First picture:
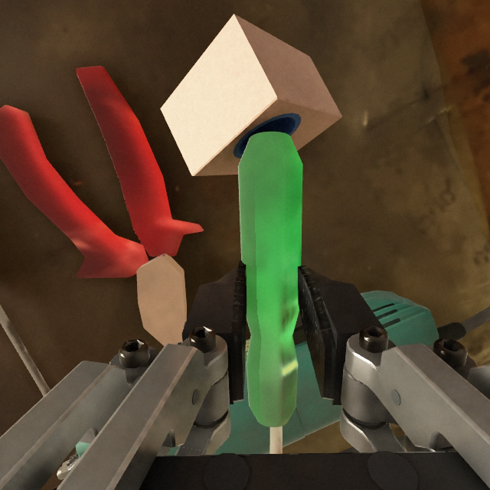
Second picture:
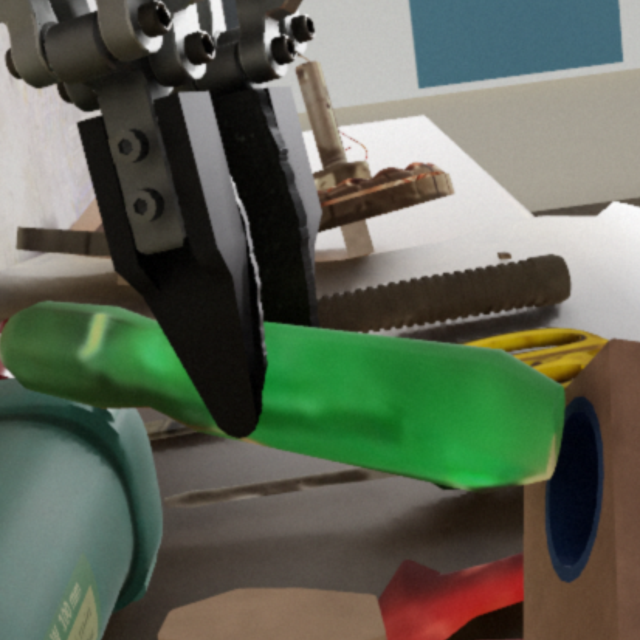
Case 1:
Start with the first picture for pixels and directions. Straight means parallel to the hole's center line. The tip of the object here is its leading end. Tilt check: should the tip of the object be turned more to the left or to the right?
left
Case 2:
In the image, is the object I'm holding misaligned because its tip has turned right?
Yes
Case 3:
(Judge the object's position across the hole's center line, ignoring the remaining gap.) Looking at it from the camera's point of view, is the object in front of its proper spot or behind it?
front
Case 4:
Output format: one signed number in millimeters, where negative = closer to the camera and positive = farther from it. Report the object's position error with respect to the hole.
-9.2
